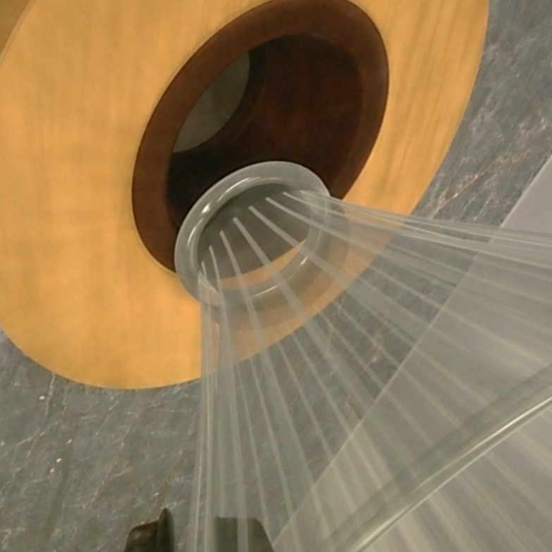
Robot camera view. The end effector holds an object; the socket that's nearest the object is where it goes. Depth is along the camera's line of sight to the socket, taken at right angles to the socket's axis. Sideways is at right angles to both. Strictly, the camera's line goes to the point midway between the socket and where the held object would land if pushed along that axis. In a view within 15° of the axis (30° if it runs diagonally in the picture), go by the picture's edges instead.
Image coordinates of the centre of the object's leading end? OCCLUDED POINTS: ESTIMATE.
[252, 234]

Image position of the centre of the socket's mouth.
[271, 149]

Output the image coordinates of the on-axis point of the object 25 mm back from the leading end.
[318, 315]

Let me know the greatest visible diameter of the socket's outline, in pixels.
244

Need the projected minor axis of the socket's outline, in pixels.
154

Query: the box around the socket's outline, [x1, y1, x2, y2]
[170, 34, 362, 249]

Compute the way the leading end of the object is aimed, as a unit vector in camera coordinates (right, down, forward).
[-0.39, -0.51, 0.77]

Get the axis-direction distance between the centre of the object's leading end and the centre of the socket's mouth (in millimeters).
5.3

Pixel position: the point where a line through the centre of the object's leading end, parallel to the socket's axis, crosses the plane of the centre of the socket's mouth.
[236, 220]

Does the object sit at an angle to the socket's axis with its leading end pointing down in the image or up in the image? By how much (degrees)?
5.7 deg up

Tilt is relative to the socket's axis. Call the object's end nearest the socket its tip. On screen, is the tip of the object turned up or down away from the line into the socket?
up

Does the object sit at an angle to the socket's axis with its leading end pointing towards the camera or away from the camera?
Away

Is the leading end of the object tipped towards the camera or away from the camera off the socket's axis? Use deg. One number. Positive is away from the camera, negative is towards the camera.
9.1

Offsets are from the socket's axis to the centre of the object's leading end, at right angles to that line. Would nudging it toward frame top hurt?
No
